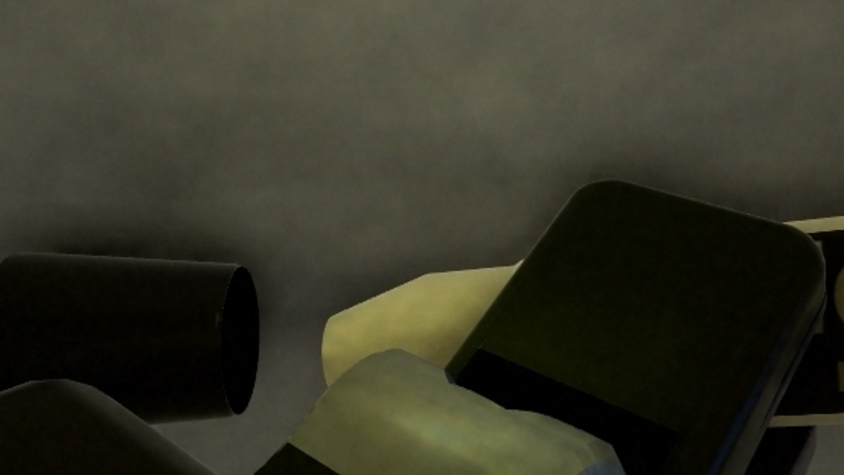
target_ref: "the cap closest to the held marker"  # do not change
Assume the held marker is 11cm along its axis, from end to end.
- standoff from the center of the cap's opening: 10 mm
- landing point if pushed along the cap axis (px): (237, 358)
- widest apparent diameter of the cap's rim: 147 px
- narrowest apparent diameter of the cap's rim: 39 px
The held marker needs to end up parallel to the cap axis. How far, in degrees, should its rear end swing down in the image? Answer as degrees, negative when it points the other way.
3
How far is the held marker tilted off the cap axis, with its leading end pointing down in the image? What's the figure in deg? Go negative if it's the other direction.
3
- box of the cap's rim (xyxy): [216, 267, 256, 414]
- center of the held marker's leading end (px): (336, 356)
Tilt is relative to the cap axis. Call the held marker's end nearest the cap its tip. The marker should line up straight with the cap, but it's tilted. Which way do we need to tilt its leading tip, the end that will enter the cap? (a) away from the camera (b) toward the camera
b
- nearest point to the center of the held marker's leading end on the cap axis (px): (336, 337)
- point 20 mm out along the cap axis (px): (438, 335)
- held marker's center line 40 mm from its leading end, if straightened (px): (749, 348)
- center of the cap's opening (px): (238, 339)
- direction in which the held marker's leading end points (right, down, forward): [-0.97, 0.12, 0.23]
